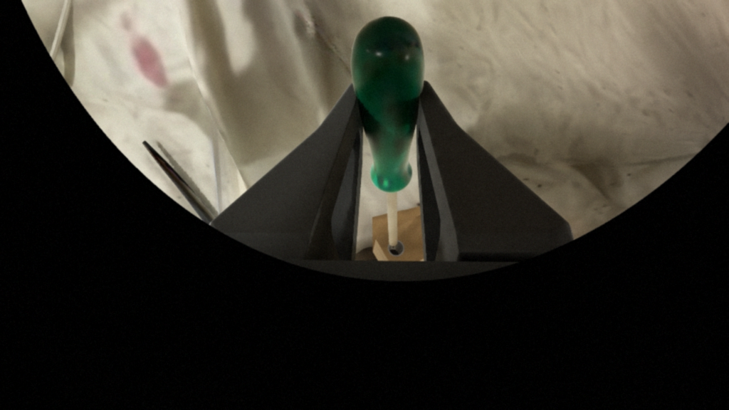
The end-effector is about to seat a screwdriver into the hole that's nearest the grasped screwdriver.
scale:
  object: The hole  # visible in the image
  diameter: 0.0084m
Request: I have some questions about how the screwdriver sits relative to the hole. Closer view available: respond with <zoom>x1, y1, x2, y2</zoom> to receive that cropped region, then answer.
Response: <zoom>350, 200, 450, 300</zoom>
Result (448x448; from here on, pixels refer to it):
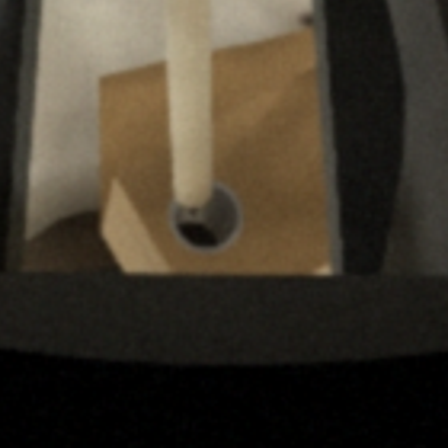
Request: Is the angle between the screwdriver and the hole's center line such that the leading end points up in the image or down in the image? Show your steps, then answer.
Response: Leading end at (193, 210)
50 mm back along its center line: (189, 34)
If it were straight, that would be at (240, 103)
The difference has a component of 70.8 px up in the image
At about 9.09 px/mm, that's 70.8 / 9.09 = 7.8 mm
Its back end leans asin(7.8 / 50) = 9° that way, so its leading end points down in the image
So: down
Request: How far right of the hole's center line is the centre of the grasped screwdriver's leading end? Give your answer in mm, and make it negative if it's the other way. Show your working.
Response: Leading end at (193, 210), hole at (205, 216)
Gap along the axis ≈ 2.0 mm
Pushed straight in, it lands at (192, 214)
Its miss has a component of 13.6 px left
Scale that way ≈ 7.58 px/mm
Offset = 13.6 / 7.58 = 1.8 mm
So: -1.8
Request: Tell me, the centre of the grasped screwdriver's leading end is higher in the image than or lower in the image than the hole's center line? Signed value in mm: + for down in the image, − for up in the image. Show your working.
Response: Leading end at (193, 210), hole at (205, 216)
Gap along the axis ≈ 2.0 mm
Pushed straight in, it lands at (192, 214)
Its miss has a component of 2.2 px up in the image
Scale that way ≈ 7.46 px/mm
Offset = 2.2 / 7.46 = 0.3 mm
So: -0.3
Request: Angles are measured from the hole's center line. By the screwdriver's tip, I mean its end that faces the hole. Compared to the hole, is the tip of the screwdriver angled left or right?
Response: Right.
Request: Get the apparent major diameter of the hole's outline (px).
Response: 64 px
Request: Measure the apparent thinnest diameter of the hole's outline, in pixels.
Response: 62 px
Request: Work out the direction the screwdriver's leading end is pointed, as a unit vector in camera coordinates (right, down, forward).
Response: [0.07, 0.47, 0.88]
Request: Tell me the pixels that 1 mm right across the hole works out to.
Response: 7.6
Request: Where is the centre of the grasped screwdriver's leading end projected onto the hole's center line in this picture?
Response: (207, 212)
